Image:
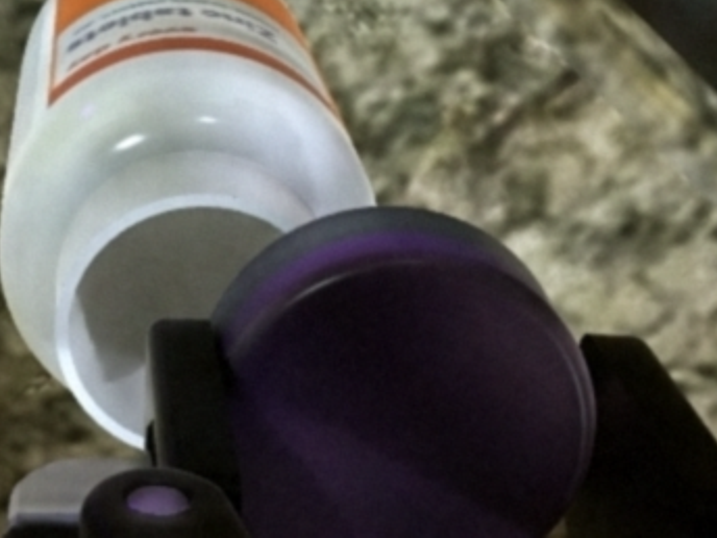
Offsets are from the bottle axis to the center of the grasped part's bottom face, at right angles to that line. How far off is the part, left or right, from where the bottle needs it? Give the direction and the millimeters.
18.1 mm right

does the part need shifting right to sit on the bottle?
no
